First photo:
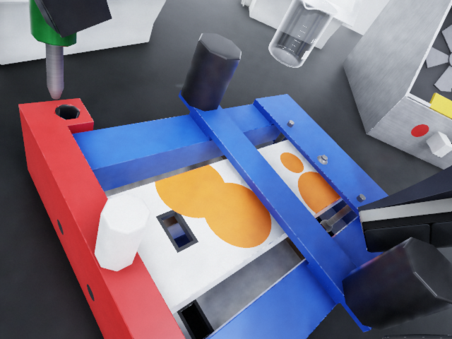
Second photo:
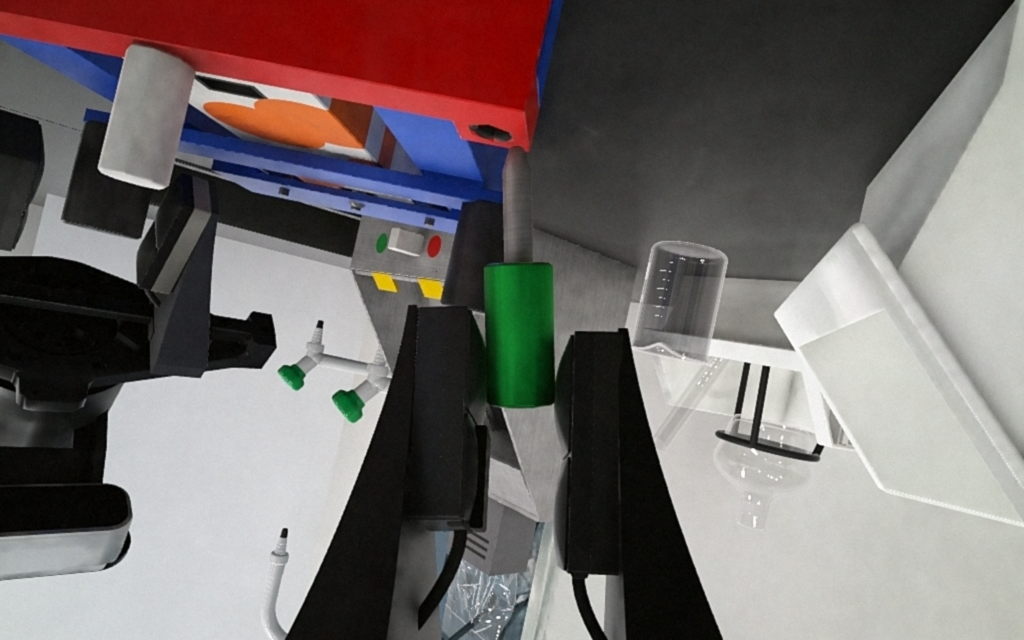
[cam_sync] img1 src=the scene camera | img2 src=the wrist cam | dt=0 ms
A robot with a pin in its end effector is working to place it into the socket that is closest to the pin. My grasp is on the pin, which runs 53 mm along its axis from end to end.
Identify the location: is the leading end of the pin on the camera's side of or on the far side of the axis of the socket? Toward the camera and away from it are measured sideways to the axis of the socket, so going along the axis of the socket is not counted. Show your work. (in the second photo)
The second photo: leading end at [516, 147], socket at [491, 133]
The first photo: leading end at [55, 98], socket at [67, 111]
Let g be the gap along the axis, d the offset away from the second photo's camera, and s the offset to the right in the second photo
s ≈ 5.8 mm
In the second photo it looks 1.4 mm out along the axis: 0.95 g + 0.3 d - 0.01 s = 1.4
In the first photo it looks -4.6 mm across the axis (right is positive): 0.98 d - 0.19 s = -4.6
Solving: g = 2.7 mm, d = -3.6 mm
Final answer: camera's side
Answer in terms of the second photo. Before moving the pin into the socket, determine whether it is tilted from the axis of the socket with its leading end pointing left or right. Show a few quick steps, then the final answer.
Leading end at [516, 147]
50 mm back along its center line: [521, 389]
If it were straight, that would be at [463, 385]
The difference has a component of 57.6 px right
At about 4.85 px/mm, that's 57.6 / 4.85 = 11.9 mm
Its back end leans asin(11.9 / 50) = 14° that way, so its leading end points left
Final answer: left
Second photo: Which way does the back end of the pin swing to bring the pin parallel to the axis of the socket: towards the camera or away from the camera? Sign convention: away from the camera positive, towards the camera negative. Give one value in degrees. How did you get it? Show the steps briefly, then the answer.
If it were straight, the pin would be seen about 73° from end-on
It's seen about 76° from end-on
Its back end leans 76 - 73 = 3° away from the camera, so its leading end points towards the camera
Final answer: -3
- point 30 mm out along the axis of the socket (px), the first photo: [68, 48]
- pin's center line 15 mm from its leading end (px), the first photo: [54, 63]
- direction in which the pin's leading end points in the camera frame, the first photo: [-0.29, 0.79, 0.54]
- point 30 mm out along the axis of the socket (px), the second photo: [460, 272]
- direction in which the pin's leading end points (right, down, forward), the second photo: [-0.02, -1.00, -0.03]
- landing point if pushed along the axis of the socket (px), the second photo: [519, 134]
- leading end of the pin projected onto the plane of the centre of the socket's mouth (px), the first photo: [55, 102]
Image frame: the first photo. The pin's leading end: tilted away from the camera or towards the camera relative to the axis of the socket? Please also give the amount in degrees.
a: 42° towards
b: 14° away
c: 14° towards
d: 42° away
c
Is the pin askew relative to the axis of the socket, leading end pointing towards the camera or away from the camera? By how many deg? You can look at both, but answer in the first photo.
14° towards
